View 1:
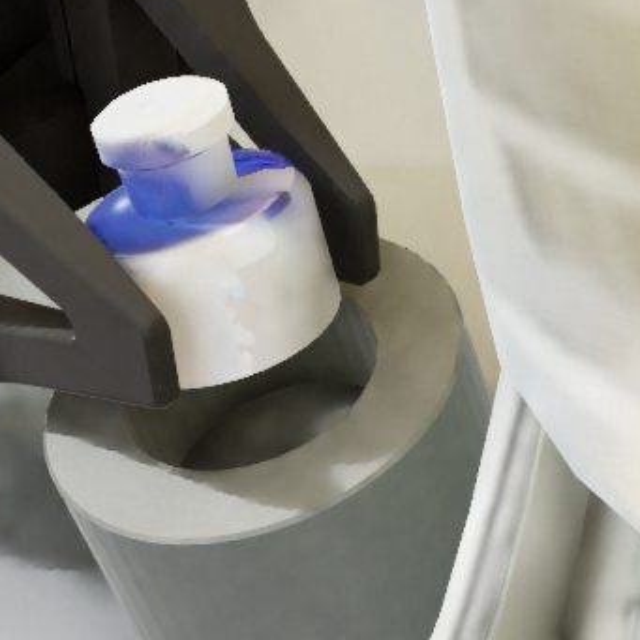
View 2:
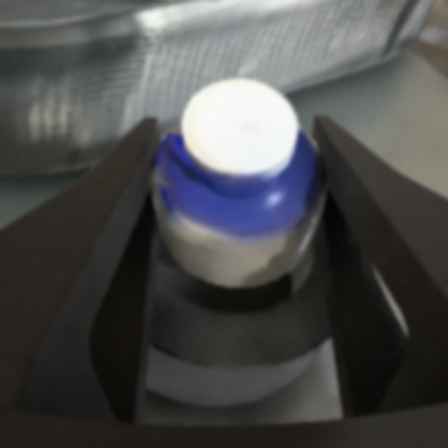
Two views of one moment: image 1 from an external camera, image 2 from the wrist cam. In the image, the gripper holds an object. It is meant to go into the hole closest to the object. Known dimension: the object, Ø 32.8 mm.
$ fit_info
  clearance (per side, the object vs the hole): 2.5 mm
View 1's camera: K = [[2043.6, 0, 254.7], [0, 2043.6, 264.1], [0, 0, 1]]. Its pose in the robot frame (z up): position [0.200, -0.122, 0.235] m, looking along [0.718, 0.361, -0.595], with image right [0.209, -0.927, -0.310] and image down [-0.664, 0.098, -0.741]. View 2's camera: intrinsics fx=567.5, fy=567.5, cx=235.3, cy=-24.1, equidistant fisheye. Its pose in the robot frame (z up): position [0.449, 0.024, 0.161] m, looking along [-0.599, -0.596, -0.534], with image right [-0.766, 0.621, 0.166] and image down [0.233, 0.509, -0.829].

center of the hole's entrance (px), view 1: [248, 372]
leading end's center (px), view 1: [226, 323]
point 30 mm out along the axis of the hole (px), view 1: [177, 211]
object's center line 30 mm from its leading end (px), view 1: [161, 131]
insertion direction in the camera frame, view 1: [0.31, 0.74, 0.60]
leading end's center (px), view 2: [237, 214]
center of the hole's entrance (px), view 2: [230, 236]
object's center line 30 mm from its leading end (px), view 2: [242, 134]
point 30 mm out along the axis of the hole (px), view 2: [257, 151]
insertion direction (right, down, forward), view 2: [-0.17, 0.83, 0.53]
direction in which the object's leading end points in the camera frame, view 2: [-0.02, 0.76, 0.65]
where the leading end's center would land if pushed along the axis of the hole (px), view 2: [230, 236]
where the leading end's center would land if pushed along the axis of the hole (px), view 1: [247, 372]
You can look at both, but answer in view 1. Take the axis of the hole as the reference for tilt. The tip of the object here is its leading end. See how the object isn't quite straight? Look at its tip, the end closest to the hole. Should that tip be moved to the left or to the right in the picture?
Right
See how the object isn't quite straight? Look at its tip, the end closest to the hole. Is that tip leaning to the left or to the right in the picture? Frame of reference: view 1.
Left
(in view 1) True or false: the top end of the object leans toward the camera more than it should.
False
